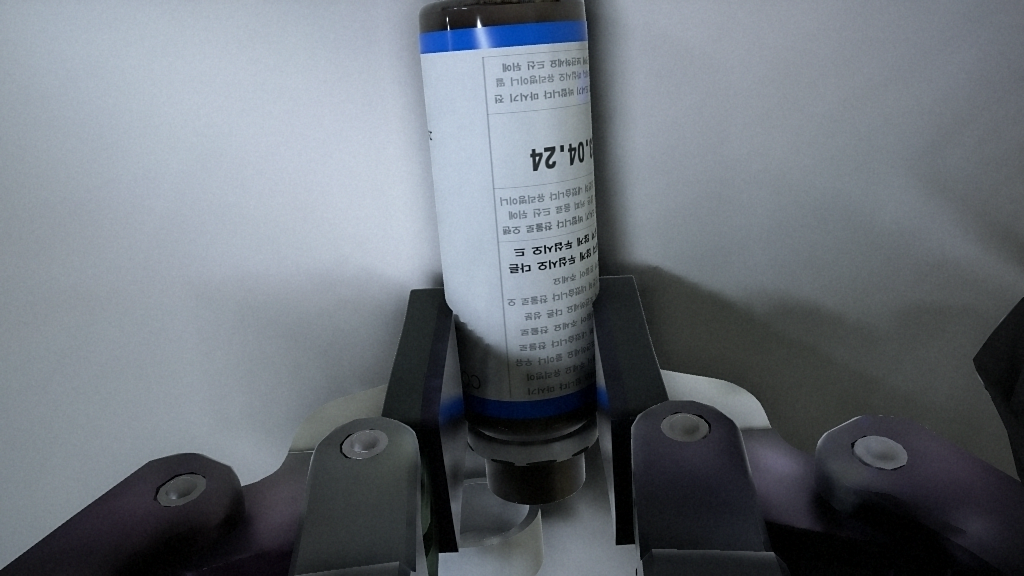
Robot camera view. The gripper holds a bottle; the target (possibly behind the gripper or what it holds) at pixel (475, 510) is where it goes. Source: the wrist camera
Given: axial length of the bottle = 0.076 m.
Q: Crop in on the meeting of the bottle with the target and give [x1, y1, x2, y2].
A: [320, 66, 830, 576]
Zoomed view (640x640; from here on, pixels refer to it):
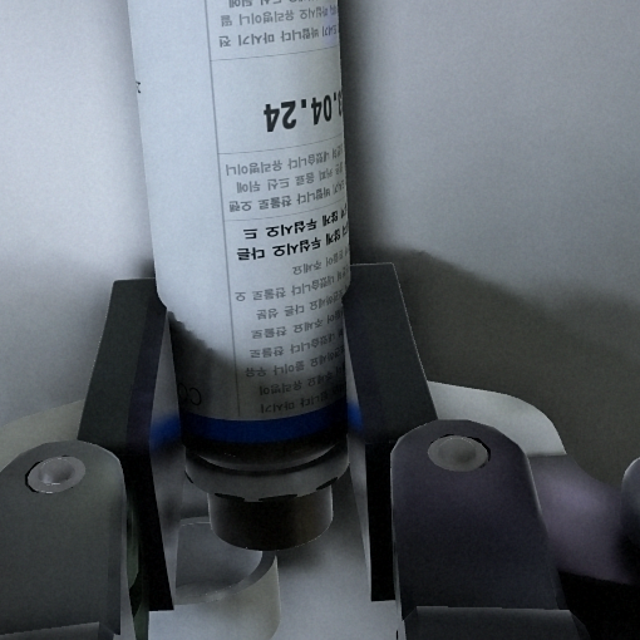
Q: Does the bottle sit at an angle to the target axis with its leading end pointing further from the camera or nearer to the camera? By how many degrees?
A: 0°
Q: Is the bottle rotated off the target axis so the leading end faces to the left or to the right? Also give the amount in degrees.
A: left, 1°
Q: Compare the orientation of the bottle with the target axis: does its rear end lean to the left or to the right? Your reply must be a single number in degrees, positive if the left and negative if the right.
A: -1
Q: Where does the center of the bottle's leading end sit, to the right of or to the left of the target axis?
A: right
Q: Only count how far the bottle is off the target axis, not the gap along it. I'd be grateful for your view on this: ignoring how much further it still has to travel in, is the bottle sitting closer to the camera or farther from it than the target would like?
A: farther
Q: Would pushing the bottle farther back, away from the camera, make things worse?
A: Yes
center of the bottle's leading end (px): (271, 519)
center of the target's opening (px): (195, 557)
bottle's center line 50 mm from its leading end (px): (243, 146)
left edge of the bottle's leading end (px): (210, 525)
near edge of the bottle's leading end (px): (277, 551)
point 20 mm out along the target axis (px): (177, 419)
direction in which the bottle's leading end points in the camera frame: [0.08, 0.96, 0.28]
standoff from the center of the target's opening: 3.5 mm
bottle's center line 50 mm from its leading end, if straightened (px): (232, 147)
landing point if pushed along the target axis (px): (273, 542)
